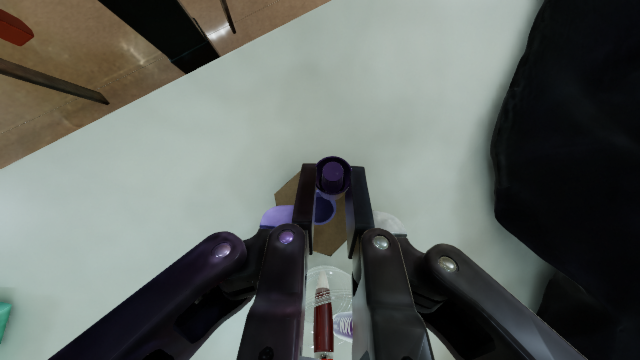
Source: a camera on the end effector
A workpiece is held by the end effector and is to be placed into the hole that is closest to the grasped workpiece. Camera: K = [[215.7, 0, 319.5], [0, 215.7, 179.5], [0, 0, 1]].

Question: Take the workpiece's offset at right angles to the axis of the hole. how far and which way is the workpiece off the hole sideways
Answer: 8 mm right
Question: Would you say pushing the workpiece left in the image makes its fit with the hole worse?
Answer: No
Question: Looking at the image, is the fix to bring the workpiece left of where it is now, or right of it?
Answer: The fix is to bring it left.
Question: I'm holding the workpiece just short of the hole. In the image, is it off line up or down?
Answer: up
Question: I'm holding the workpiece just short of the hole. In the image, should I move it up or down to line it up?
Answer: down
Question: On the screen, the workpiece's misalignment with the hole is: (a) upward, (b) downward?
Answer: (a) upward
